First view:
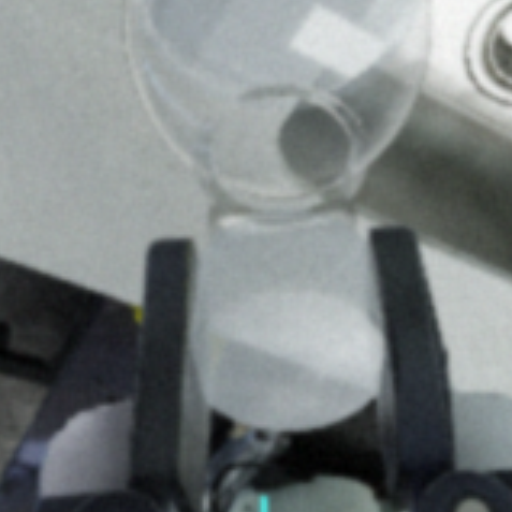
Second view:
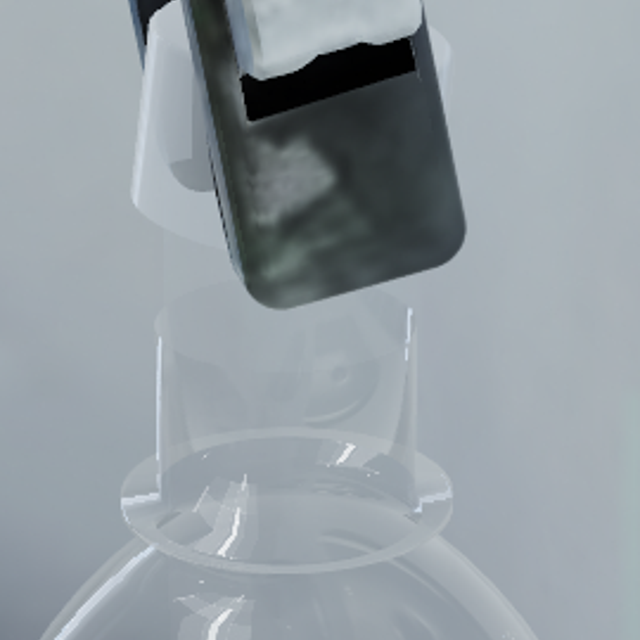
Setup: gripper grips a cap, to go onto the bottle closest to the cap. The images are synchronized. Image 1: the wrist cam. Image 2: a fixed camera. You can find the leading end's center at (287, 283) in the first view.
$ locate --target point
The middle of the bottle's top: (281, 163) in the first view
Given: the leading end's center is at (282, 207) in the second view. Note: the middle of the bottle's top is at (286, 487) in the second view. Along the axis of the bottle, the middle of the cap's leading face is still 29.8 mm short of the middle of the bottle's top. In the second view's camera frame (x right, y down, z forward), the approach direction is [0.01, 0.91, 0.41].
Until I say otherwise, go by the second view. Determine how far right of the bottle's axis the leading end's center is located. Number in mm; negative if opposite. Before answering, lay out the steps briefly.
Leading end at (282, 207), bottle at (286, 487)
Gap along the axis ≈ 29.8 mm
Pushed straight on, it lands at (285, 489)
Its miss has a component of 1.6 px left
Scale that way ≈ 10.09 px/mm
Offset = 1.6 / 10.09 = 0.2 mm
=> -0.2
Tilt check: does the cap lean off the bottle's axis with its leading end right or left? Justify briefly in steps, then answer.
Leading end at (282, 207)
10 mm back along its center line: (294, 110)
If it were straight, that would be at (282, 110)
The difference has a component of 12.4 px right
At about 10.4 px/mm, that's 12.4 / 10.4 = 1.2 mm
Its tail end leans asin(1.2 / 10) = 7° that way, so its leading end points left
=> Left
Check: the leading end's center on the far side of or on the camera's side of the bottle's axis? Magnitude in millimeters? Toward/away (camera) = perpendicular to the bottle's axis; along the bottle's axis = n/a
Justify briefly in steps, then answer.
The second view: leading end at (282, 207), bottle at (286, 487)
The first view: leading end at (287, 283), bottle at (281, 163)
Let g be the gap along the axis, d the offset away from the second view's camera, and s the offset to the right in the second view
s ≈ -0.2 mm
In the second view it looks 27.1 mm out along the axis: 0.92 g + 0.4 d = 27.1
In the first view it looks 0.5 mm across the axis (right is positive): -0.98 d + 0.19 s = 0.5
Solving: g = 29.7 mm, d = -0.5 mm
=> Camera's side, 0.5 mm
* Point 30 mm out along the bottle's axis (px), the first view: (284, 283)
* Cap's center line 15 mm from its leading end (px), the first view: (289, 351)
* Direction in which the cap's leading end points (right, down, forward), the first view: [-0.03, -0.54, 0.84]
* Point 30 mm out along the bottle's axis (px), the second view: (284, 203)
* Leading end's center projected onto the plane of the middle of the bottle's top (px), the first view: (283, 164)
